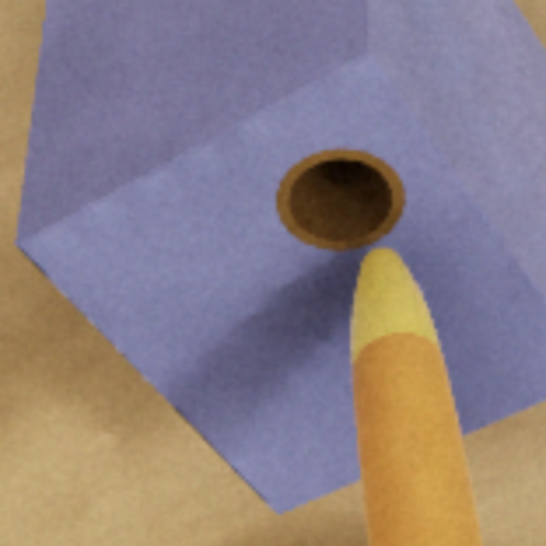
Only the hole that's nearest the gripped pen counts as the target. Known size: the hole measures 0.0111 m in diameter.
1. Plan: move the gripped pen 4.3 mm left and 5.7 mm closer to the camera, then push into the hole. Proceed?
Not yet. Swing the gripped pen's rear end 5° left, pivoting on its leading end. Then make that move, and push it straight in.

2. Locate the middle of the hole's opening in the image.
(340, 201)

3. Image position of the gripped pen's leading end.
(381, 260)

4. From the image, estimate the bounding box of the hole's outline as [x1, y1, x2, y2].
[288, 159, 392, 241]

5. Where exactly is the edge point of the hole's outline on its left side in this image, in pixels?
(288, 202)

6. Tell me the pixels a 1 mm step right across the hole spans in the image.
9.4

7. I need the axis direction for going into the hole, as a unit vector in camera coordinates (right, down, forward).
[0.05, -0.83, 0.55]

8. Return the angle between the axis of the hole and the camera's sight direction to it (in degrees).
40°

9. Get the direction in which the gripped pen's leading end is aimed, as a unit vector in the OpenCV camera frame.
[-0.05, -0.82, 0.57]

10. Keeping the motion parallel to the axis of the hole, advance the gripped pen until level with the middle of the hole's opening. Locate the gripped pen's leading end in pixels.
(380, 241)

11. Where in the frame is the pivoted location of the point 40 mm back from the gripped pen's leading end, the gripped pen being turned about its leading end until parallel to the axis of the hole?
(384, 544)
